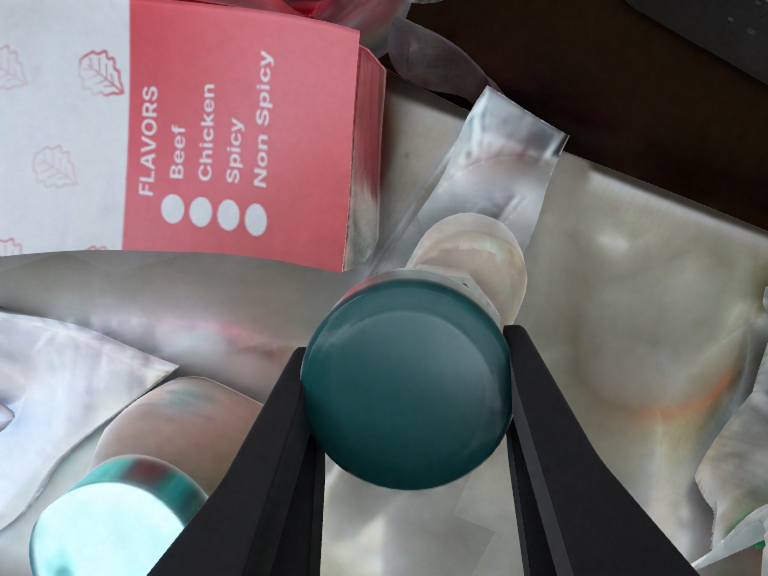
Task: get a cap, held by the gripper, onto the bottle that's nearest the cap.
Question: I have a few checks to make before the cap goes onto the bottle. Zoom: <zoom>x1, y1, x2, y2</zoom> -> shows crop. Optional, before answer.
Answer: <zoom>290, 170, 590, 470</zoom>
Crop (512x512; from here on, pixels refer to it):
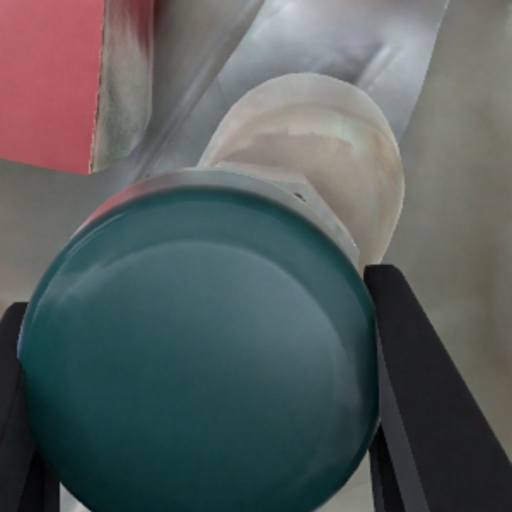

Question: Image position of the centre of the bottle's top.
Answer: (249, 282)

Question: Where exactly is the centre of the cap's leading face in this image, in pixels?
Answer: (204, 322)

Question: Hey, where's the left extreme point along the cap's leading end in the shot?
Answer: (49, 319)

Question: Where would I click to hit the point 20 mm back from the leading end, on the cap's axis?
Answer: (200, 370)

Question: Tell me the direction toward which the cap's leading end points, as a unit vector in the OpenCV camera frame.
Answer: [0.06, -0.13, 0.99]

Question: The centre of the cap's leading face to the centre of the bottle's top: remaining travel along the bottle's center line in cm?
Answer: Unclear from nearly end-on: probably 2 to 3.7 cm. A side view would settle it.

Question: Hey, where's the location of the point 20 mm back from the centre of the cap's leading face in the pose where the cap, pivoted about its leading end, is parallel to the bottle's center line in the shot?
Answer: (196, 371)

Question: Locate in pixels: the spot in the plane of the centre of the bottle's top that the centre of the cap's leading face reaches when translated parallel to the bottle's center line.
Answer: (211, 279)

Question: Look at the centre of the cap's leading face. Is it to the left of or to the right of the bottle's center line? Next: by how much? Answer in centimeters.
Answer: left, 0.5 cm

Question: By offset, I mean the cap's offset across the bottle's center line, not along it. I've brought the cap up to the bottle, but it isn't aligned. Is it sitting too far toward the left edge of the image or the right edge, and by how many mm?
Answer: The left edge, 5 mm

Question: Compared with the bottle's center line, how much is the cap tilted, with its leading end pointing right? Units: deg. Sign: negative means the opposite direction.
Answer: -1.0

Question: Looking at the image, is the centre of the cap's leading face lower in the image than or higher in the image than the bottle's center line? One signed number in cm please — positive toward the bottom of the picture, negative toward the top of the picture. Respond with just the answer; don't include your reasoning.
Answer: 0.0
